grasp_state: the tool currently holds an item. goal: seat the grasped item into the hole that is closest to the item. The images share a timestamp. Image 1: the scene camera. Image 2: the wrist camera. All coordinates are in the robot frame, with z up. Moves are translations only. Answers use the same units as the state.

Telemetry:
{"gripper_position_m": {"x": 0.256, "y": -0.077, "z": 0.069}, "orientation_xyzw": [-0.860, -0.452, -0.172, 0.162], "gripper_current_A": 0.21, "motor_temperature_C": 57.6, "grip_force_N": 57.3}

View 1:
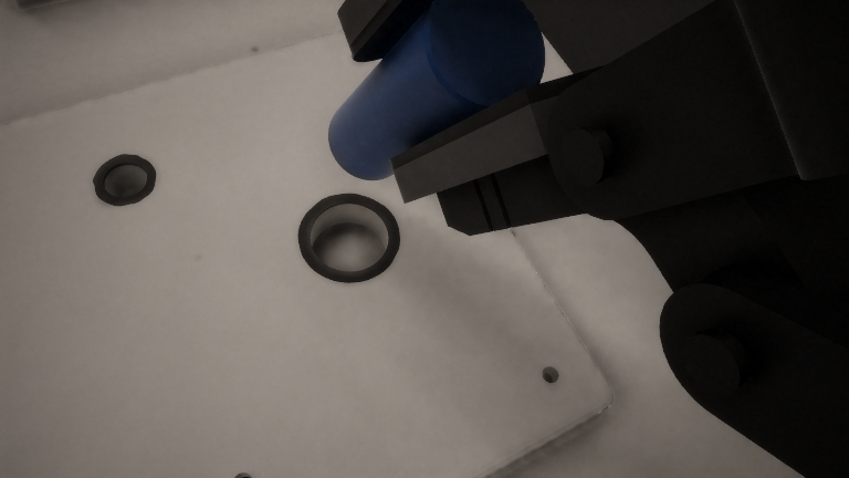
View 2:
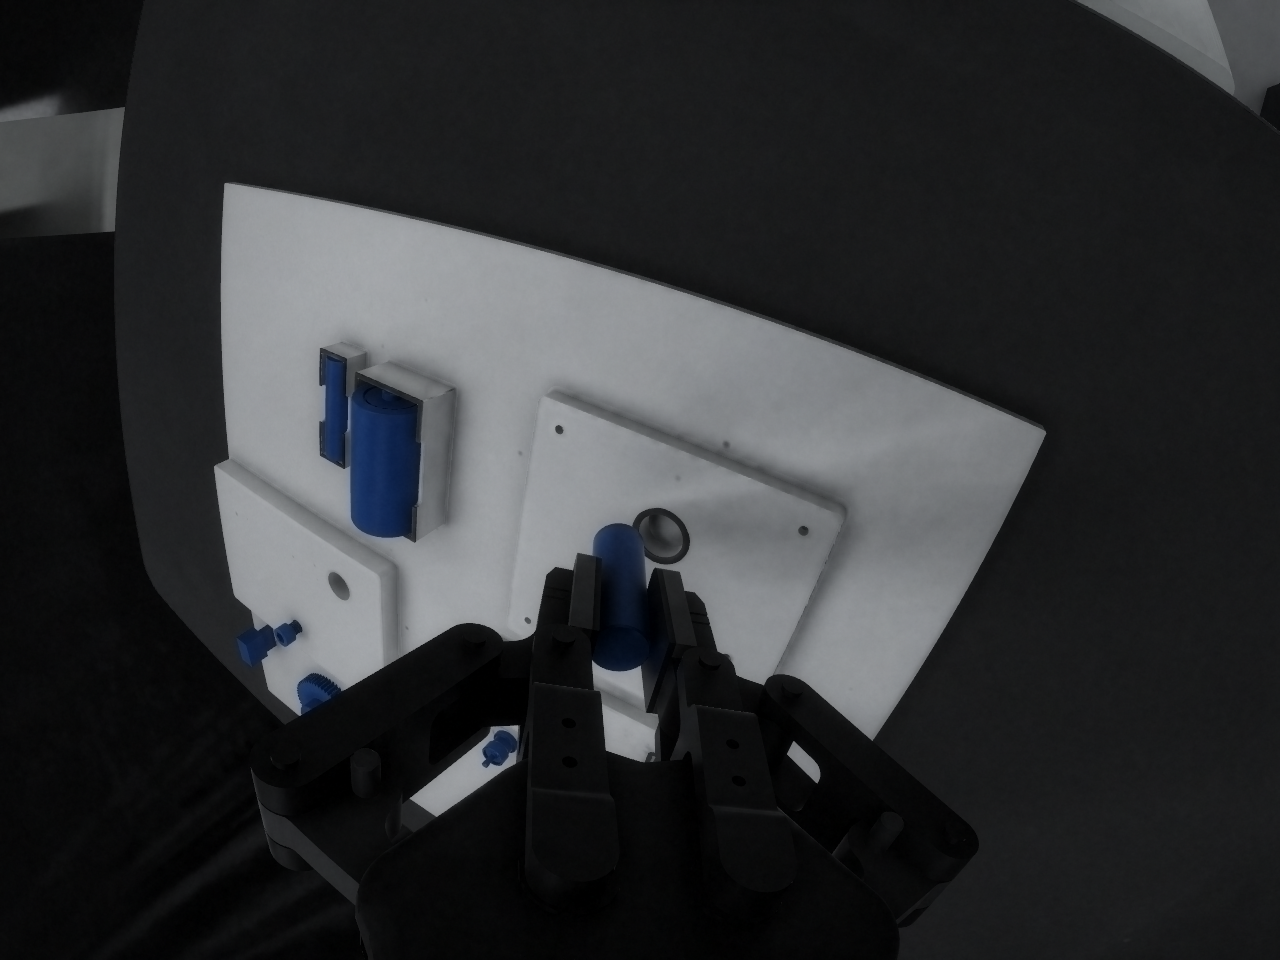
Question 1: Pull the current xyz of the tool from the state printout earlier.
{"x": 0.256, "y": -0.077, "z": 0.069}

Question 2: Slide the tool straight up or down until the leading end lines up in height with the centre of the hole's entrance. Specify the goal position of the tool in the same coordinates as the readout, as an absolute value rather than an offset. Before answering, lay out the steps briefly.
Now at {"x": 0.256, "y": -0.077, "z": 0.069}
Move by {"x": 0.000, "y": 0.000, "z": -0.023}
x: 0.256 + 0.000 = 0.256
y: -0.077 + 0.000 = -0.077
z: 0.069 - 0.023 = 0.046
Answer: {"x": 0.256, "y": -0.077, "z": 0.046}

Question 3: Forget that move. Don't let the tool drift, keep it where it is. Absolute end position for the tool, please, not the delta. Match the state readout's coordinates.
{"x": 0.256, "y": -0.077, "z": 0.069}
